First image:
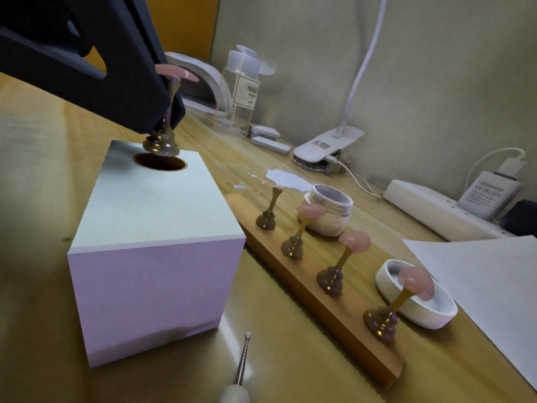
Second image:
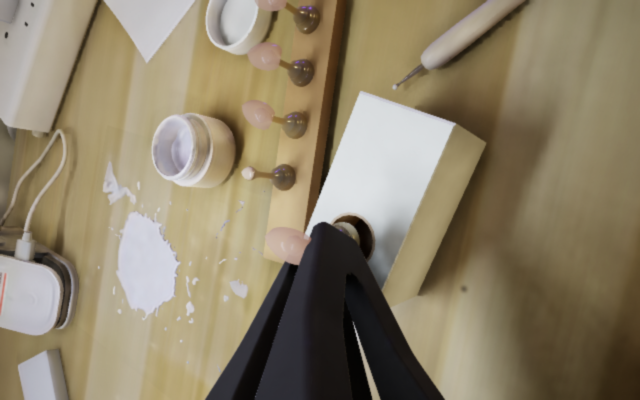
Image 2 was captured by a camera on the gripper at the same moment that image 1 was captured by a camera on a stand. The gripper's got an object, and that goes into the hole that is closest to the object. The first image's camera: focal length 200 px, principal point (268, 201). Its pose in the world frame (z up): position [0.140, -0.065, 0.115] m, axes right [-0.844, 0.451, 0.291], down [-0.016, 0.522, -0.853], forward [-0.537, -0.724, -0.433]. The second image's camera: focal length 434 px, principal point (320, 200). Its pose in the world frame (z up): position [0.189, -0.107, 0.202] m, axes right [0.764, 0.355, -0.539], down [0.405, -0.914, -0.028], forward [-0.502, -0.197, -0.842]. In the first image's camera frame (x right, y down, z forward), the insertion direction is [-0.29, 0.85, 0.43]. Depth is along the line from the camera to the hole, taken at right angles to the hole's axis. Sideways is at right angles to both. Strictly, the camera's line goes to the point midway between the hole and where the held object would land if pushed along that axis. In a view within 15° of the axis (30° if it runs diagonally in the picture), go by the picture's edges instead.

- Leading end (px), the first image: (161, 151)
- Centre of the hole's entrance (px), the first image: (161, 161)
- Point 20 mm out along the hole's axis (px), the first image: (165, 101)
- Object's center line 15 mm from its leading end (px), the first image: (167, 105)
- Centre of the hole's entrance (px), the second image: (349, 240)
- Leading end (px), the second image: (344, 241)
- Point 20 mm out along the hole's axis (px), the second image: (313, 244)
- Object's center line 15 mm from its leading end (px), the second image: (313, 244)
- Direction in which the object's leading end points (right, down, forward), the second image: [0.60, 0.02, 0.80]
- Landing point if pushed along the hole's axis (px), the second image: (350, 240)
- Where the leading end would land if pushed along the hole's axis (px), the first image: (160, 161)

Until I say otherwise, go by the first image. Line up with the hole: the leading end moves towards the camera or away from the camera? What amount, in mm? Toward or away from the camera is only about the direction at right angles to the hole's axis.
0.2 mm away

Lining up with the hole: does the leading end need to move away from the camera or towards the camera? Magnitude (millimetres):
0.2 mm away

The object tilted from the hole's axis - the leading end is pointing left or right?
Left

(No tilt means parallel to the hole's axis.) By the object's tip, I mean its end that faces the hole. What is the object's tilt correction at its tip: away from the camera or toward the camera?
The tip needs 2° away from the camera.

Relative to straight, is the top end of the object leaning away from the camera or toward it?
It leans 2 degrees away from the camera.

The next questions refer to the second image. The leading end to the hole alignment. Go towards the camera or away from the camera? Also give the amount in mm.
0.4 mm away

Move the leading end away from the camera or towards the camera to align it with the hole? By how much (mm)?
0.4 mm away
